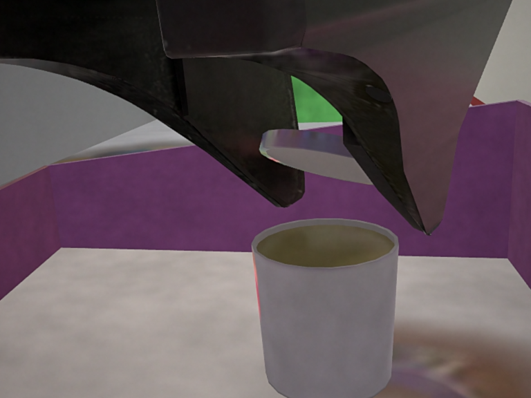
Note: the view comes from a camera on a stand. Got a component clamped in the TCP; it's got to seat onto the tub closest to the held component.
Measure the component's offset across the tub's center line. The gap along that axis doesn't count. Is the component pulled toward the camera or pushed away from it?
pushed
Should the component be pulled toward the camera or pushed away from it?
pulled
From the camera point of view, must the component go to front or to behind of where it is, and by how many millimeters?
To front, 7.5 mm
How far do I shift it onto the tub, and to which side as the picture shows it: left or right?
4.1 mm to the left
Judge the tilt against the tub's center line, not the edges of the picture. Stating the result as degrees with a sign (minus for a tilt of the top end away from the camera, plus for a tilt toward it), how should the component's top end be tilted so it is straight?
+22°
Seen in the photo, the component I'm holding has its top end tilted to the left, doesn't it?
No
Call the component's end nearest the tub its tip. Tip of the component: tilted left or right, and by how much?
Left by 14°
